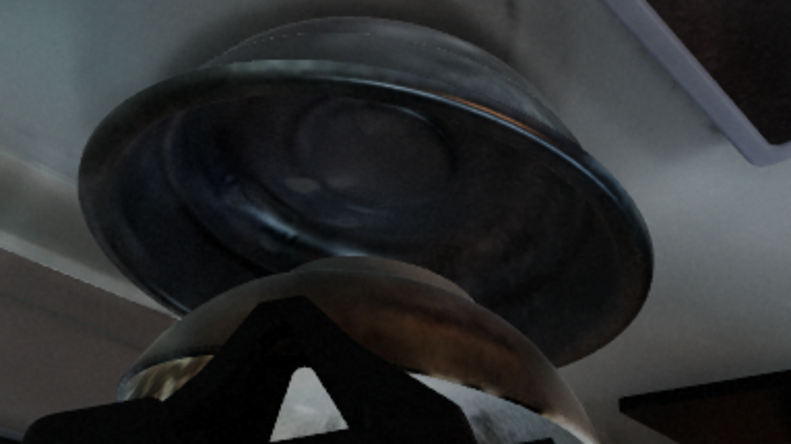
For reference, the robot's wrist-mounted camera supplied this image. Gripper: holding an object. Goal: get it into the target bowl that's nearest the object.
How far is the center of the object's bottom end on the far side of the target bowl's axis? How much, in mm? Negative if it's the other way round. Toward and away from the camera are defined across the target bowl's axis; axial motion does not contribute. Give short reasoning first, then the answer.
Leading end at [376, 315], target bowl at [352, 288]
Gap along the axis ≈ 2.8 mm
Pushed straight in, it lands at [377, 310]
Its miss has a component of 17.1 px farther from the camera
Scale that way ≈ 1.04 px/mm
Offset = 17.1 / 1.04 = 16.4 mm
Final answer: 16.4
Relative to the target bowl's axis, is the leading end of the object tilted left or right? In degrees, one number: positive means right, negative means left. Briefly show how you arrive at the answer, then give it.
Leading end at [376, 315]
10 mm back along its center line: [373, 336]
If it were straight, that would be at [372, 336]
The difference has a component of 0.2 px right
At about 2.29 px/mm, that's 0.2 / 2.29 = 0.1 mm
Its back end leans asin(0.1 / 10) = 1° that way, so its leading end points left
Final answer: -1
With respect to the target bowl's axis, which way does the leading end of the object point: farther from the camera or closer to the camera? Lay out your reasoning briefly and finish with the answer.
If it were straight, the object would be seen about 65° from end-on
It's seen about 62° from end-on
Its back end leans 65 - 62 = 3° closer to the camera, so its leading end points farther from the camera
Final answer: Farther
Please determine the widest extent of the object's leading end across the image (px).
209
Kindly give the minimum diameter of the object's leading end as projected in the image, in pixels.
101
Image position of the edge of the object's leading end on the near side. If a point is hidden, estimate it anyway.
[389, 258]
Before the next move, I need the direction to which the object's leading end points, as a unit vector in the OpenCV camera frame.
[0.15, -0.80, 0.59]
